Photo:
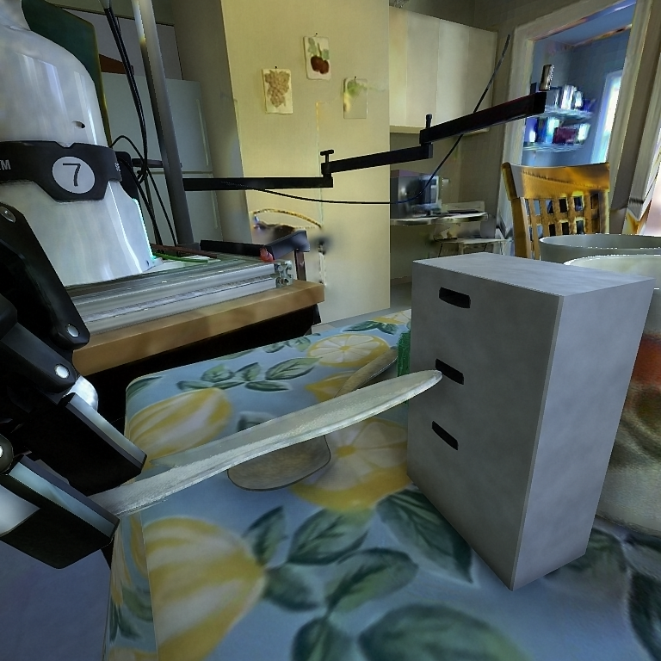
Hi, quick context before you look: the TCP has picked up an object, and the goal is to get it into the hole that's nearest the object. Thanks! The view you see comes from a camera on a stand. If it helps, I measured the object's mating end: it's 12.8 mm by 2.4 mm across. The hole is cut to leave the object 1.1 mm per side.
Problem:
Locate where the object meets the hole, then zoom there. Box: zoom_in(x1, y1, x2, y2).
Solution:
zoom_in(360, 300, 530, 470)
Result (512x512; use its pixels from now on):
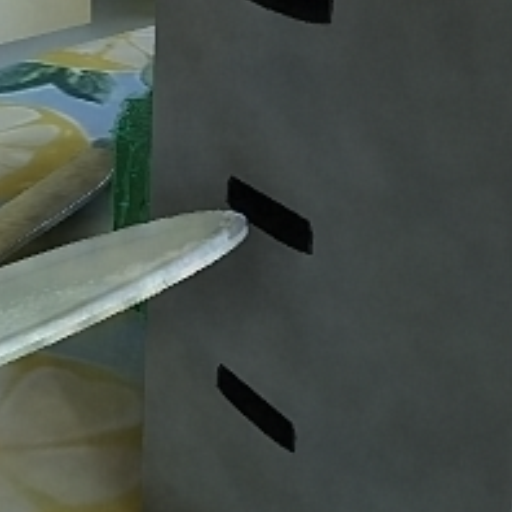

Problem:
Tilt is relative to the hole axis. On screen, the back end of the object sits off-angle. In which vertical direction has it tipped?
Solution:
Down

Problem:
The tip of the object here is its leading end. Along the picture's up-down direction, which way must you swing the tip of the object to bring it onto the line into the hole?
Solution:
Downward

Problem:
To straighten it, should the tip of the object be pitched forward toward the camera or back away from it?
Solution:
The tip should be pitched back away from the camera.

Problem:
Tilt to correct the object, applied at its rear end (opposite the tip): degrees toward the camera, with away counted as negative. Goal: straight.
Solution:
18°

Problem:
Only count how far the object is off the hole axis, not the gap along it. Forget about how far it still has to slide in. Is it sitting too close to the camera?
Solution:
Yes

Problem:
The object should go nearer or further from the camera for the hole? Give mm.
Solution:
Further, 1.5 mm.

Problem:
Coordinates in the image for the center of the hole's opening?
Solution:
(267,215)

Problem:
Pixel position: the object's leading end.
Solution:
(244,218)

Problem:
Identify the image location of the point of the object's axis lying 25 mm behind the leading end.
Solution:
(54,292)

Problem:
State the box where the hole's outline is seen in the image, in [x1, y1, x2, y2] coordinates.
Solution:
[229, 179, 309, 251]

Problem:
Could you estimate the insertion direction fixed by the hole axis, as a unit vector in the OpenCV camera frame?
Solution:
[0.93, -0.17, 0.33]

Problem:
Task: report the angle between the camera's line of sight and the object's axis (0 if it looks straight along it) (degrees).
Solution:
73°

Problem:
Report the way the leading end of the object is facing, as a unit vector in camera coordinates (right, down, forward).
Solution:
[0.93, -0.35, 0.06]

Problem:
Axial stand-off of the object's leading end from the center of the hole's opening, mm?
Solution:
4.4 mm

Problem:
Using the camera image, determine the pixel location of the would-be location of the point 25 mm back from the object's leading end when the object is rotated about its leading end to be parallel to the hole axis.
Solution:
(64,264)

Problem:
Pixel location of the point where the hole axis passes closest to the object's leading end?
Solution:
(238,222)

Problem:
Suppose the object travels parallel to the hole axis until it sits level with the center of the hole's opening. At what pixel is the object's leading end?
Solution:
(273,210)

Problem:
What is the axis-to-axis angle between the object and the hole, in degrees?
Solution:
19°
